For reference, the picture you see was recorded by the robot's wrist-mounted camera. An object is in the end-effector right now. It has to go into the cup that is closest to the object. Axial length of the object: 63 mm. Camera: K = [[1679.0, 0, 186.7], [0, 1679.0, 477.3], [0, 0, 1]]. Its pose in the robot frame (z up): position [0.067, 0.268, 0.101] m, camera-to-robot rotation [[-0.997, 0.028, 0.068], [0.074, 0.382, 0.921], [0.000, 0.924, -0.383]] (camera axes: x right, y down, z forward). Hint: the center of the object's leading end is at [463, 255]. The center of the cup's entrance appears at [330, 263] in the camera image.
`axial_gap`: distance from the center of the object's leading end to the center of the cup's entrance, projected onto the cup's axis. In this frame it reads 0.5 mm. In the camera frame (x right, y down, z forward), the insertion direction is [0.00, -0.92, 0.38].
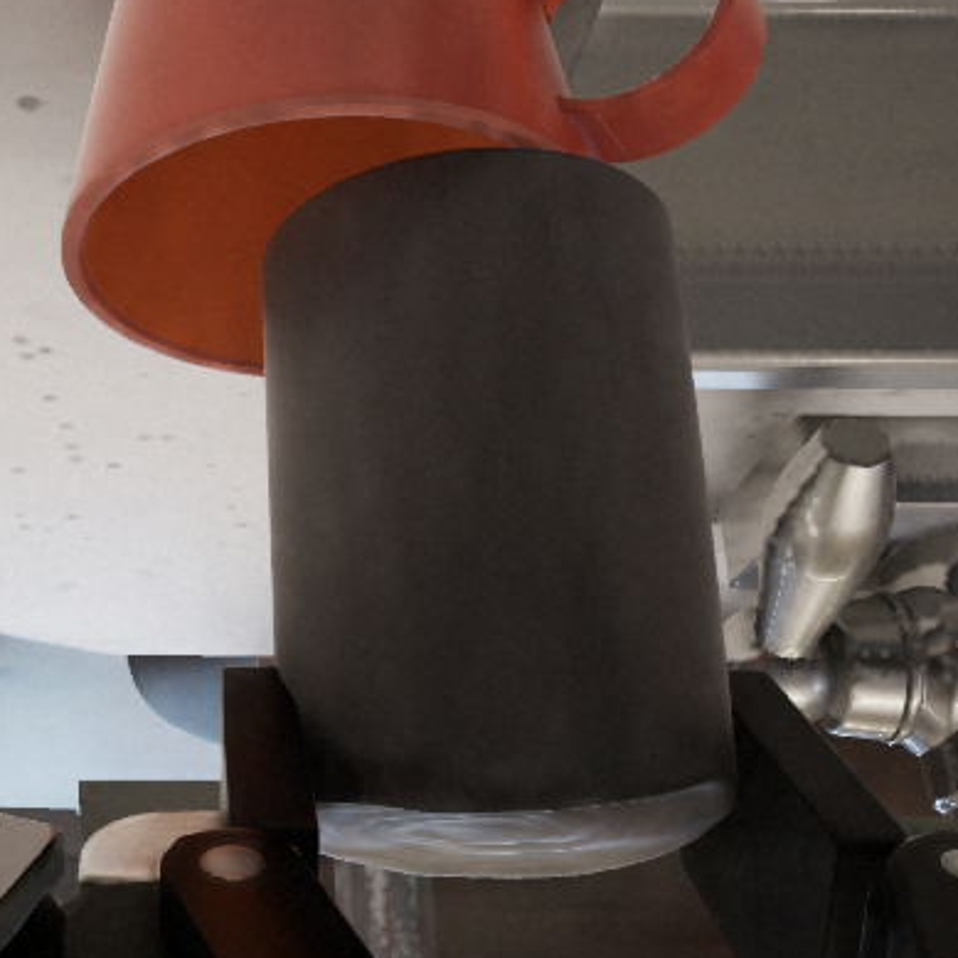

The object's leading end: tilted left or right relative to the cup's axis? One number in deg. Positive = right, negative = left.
-0.6
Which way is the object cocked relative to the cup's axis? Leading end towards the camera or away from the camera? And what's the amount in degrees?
0.6 degrees towards
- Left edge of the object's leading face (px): [261, 271]
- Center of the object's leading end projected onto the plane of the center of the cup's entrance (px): [463, 251]
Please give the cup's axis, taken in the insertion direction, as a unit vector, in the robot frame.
[0.00, 0.00, -1.00]
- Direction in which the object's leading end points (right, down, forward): [-0.01, -0.93, 0.38]
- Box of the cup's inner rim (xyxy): [82, 121, 586, 372]
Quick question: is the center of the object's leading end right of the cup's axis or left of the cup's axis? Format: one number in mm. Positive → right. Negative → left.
14.1
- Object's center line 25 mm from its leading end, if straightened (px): [479, 472]
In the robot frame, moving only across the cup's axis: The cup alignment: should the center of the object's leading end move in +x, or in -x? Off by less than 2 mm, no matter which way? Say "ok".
+x
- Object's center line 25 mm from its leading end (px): [481, 472]
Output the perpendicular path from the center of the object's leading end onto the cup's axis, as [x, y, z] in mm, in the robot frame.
[14.0, 1.4, 0.0]
